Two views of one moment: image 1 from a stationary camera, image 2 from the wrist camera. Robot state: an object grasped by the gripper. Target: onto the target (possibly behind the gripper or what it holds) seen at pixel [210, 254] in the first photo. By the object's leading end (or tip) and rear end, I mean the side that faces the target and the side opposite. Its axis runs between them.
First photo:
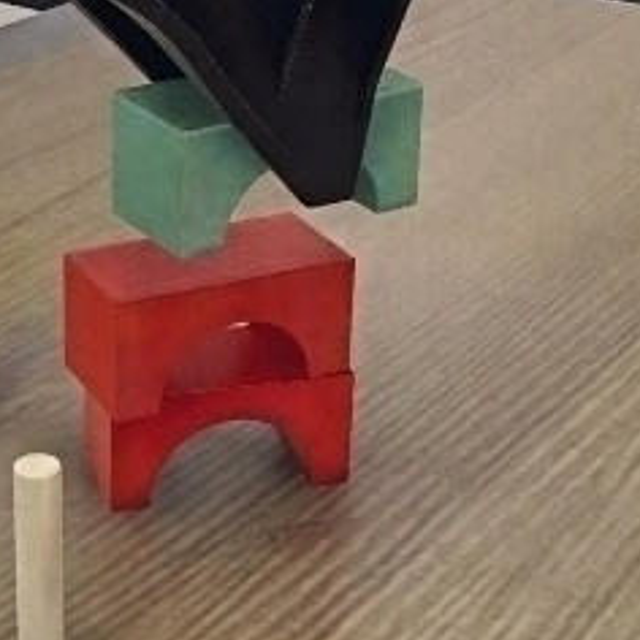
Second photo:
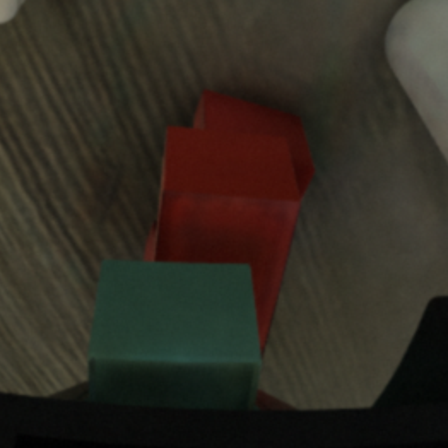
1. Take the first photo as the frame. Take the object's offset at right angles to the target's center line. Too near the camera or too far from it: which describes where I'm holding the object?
Too near the camera.

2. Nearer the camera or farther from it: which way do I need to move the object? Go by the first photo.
Farther from it.

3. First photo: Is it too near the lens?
Yes

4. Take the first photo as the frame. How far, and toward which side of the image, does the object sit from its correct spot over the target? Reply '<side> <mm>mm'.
right 11.8mm

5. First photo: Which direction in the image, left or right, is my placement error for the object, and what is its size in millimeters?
Right, 11.8 mm

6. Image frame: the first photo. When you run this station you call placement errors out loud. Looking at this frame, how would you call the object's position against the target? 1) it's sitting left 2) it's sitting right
2

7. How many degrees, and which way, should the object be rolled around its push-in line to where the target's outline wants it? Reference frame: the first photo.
4.2° clockwise.

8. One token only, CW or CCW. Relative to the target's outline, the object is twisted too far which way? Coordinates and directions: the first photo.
CCW
